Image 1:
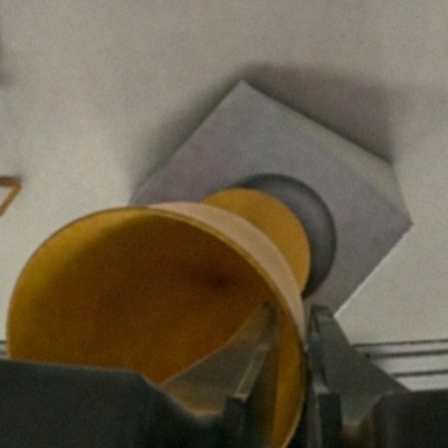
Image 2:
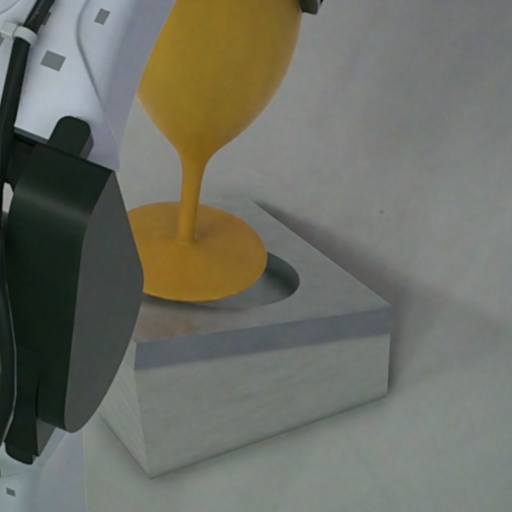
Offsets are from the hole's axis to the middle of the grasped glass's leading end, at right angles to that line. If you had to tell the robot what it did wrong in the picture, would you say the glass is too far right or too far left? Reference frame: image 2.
I'd say it's too far left.
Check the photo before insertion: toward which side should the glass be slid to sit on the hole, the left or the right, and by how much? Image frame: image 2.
The right, 15.2 mm
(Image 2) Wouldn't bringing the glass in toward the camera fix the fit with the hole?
No
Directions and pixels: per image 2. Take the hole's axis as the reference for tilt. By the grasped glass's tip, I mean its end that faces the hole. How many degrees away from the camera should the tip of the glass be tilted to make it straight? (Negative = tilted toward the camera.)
-13°
